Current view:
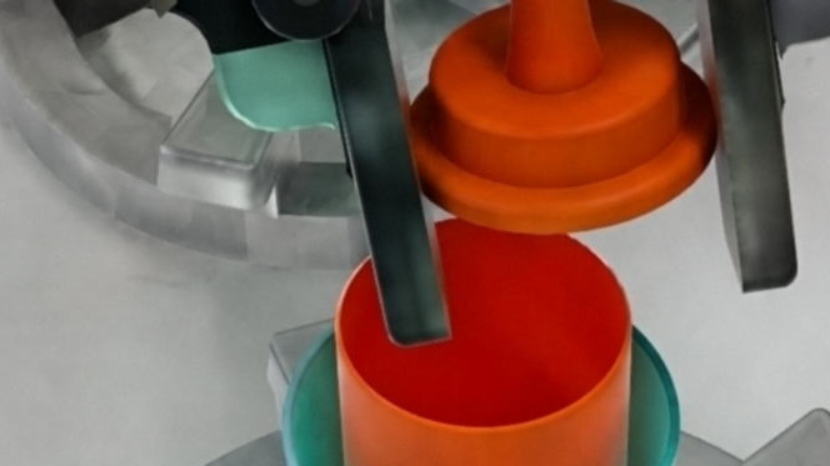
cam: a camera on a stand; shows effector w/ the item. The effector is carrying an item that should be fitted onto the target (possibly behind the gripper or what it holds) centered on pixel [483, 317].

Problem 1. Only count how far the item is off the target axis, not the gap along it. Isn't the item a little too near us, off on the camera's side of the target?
No
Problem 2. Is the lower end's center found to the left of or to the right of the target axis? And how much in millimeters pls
right, 9 mm
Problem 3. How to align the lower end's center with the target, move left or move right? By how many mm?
left, 9 mm
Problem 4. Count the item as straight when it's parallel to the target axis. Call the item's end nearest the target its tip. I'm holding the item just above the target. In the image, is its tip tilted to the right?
Yes
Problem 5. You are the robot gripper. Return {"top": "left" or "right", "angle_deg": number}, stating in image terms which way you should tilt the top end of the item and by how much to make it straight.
{"top": "right", "angle_deg": 3}
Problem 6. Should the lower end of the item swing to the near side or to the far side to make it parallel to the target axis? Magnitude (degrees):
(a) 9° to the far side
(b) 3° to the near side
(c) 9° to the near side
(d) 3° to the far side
a
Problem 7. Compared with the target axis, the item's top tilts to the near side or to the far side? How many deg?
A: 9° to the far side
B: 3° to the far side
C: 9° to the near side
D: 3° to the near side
A
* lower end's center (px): (560, 141)
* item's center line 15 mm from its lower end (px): (551, 29)
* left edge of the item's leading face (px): (403, 152)
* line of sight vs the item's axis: 55°
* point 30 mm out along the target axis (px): (476, 134)
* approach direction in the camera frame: [0.04, 0.67, 0.74]
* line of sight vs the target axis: 43°
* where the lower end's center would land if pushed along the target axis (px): (561, 289)
